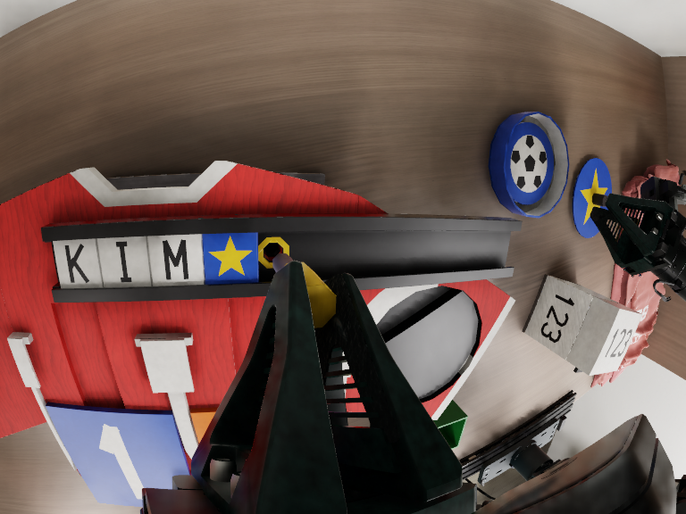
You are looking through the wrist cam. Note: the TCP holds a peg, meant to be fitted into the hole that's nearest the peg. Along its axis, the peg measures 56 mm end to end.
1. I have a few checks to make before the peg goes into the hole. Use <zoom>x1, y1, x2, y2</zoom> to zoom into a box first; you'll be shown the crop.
<zoom>220, 210, 320, 310</zoom>
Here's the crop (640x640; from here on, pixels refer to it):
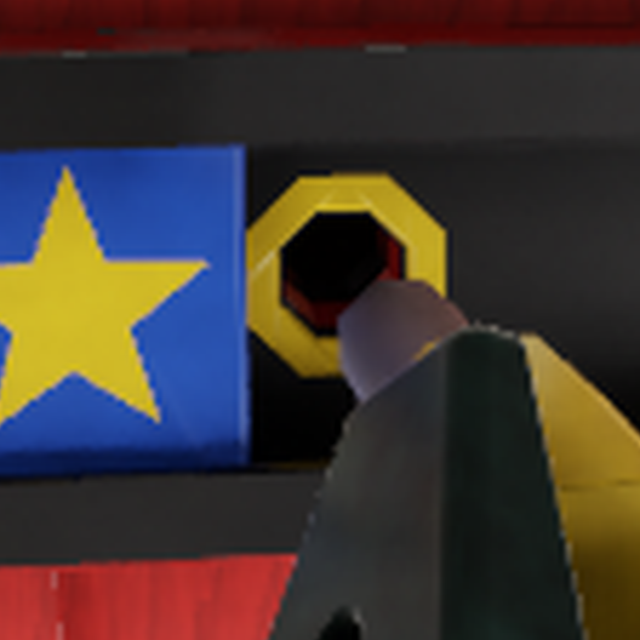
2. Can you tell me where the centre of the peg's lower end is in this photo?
(391, 327)
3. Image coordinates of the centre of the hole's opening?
(343, 276)
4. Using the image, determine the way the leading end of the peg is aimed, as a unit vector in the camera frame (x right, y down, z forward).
[-0.36, -0.27, 0.89]
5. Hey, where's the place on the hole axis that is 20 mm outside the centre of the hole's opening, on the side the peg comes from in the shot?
(371, 344)
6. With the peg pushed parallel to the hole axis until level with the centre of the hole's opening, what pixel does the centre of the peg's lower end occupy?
(350, 234)
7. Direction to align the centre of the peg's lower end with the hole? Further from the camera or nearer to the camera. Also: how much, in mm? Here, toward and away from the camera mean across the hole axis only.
Further, 3.3 mm
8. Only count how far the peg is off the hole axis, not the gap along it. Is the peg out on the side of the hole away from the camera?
No
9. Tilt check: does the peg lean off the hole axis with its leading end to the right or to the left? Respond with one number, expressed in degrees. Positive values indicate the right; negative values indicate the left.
-3
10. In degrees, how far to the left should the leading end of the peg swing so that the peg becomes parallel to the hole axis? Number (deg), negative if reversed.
-3
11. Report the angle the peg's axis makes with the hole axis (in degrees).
3 deg
